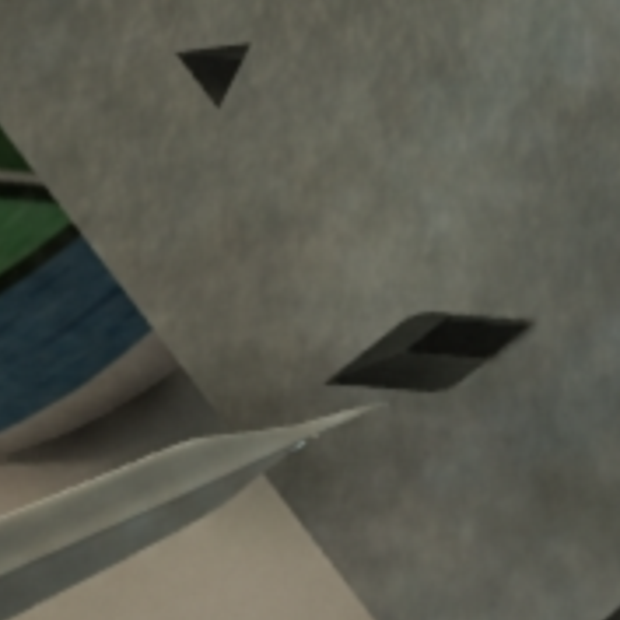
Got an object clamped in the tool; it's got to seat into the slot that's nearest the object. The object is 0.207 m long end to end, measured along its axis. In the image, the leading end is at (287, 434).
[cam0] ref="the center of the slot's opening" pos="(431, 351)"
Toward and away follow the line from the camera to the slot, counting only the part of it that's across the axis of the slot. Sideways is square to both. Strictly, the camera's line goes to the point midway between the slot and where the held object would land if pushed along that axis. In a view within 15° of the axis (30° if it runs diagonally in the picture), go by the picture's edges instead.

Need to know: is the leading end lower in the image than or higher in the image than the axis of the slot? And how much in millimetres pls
lower, 1.2 mm
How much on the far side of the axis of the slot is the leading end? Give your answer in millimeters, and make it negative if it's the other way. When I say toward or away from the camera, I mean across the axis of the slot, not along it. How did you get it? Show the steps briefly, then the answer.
Leading end at (287, 434), slot at (431, 351)
Gap along the axis ≈ 5.8 mm
Pushed straight in, it lands at (339, 410)
Its miss has a component of 107.2 px away from the camera
Scale that way ≈ 15.19 px/mm
Offset = 107.2 / 15.19 = 7.1 mm
So: 7.1
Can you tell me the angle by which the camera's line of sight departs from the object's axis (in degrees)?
33 degrees
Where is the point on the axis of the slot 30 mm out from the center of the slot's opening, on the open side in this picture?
(81, 498)
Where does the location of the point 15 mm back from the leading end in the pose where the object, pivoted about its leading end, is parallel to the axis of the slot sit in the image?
(98, 520)
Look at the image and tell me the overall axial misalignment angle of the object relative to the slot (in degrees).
1 degree
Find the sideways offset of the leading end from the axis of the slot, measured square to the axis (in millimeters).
7.2 mm
